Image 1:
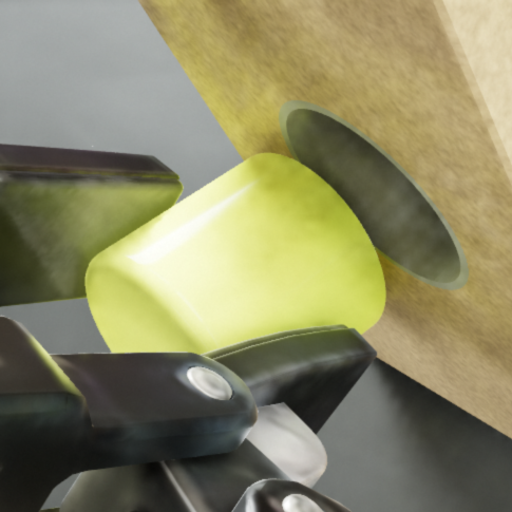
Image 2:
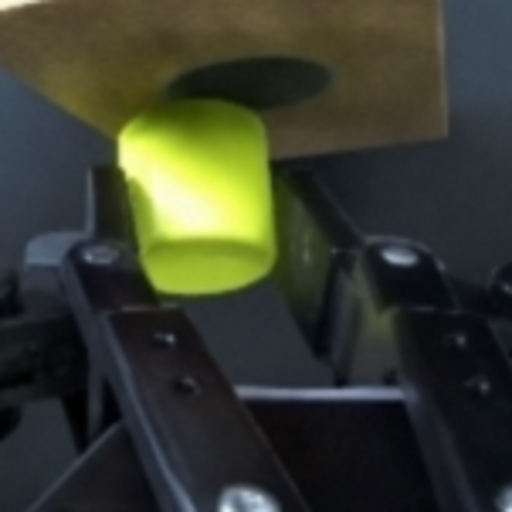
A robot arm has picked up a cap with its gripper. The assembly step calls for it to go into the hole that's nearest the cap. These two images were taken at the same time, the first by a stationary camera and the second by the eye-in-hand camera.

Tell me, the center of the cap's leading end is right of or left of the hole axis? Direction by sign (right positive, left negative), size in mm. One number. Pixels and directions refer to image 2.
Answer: -11.6
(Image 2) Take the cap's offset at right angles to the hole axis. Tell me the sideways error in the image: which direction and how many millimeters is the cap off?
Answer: Left, 11.6 mm
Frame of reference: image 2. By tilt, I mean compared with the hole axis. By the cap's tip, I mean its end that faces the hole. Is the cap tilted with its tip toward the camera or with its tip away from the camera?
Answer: It's tilted 17° with its tip away from the camera.
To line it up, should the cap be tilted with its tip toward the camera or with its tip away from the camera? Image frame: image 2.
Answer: Tilt it 17° with its tip toward the camera.
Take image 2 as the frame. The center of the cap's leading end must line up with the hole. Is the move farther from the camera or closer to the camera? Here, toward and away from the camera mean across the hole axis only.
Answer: closer
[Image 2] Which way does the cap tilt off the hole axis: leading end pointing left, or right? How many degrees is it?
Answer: left, 1°
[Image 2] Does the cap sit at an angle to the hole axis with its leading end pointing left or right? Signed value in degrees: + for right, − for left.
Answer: -1
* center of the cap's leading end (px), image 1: [310, 243]
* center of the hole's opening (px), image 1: [372, 199]
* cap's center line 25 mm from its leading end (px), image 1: [180, 335]
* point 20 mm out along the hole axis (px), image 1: [270, 300]
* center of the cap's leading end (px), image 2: [191, 140]
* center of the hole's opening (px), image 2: [247, 87]
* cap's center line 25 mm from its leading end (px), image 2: [198, 247]
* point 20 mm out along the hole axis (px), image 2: [252, 188]
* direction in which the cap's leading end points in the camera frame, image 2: [0.01, -0.91, 0.41]
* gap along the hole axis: 5.8 mm
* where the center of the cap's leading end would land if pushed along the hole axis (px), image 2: [190, 113]
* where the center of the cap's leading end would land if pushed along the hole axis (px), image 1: [337, 217]
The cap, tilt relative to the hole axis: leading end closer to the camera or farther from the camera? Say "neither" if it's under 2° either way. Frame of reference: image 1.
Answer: farther
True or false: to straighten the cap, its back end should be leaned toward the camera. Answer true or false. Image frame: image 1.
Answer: false
